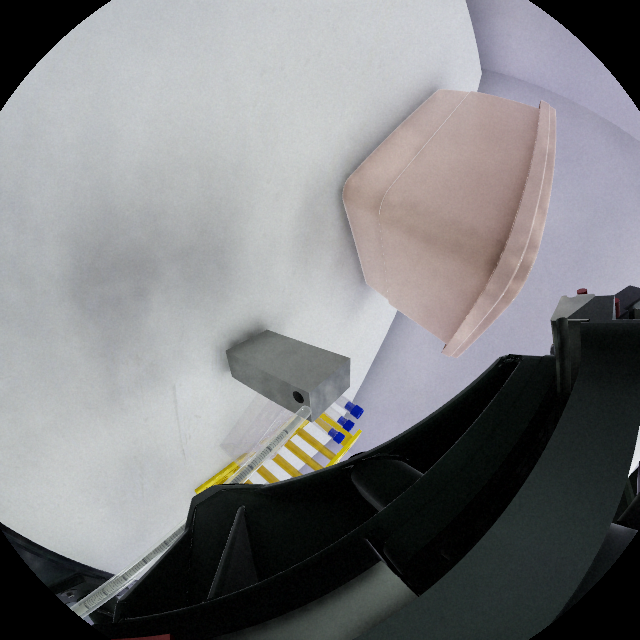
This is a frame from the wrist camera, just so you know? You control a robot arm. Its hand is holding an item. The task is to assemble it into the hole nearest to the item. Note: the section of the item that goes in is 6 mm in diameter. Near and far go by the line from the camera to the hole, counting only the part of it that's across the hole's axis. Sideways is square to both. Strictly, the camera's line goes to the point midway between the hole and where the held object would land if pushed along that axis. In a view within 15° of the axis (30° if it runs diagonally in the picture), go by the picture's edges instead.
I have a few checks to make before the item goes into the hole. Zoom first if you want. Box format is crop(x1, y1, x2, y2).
crop(260, 360, 370, 470)
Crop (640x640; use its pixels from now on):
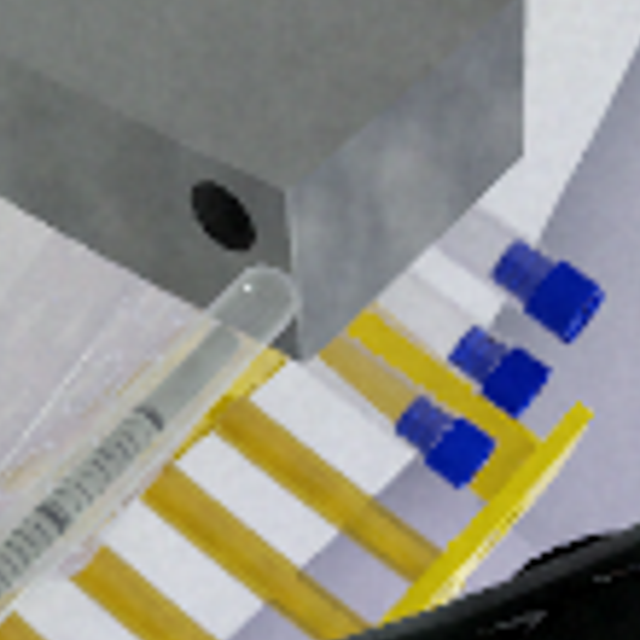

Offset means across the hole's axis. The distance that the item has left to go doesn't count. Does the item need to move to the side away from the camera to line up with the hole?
Yes

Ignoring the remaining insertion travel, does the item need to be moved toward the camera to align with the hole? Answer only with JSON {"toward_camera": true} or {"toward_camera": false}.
{"toward_camera": false}
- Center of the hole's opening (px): (222, 217)
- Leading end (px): (279, 282)
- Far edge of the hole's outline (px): (205, 232)
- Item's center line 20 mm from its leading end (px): (143, 425)
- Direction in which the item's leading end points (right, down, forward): [0.54, -0.39, 0.75]
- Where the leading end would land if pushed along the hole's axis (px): (311, 255)
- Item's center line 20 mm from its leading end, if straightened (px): (128, 411)
